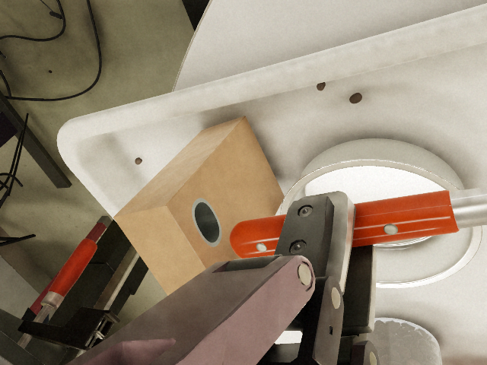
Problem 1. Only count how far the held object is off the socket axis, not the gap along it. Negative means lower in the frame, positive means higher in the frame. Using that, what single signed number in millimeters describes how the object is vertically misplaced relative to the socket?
-10.5 mm

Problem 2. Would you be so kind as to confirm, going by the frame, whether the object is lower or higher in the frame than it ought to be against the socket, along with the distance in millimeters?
Lower, 10.5 mm

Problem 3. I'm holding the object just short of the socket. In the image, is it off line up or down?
down

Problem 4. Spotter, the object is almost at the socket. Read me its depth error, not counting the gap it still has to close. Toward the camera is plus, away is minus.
-4.1 mm
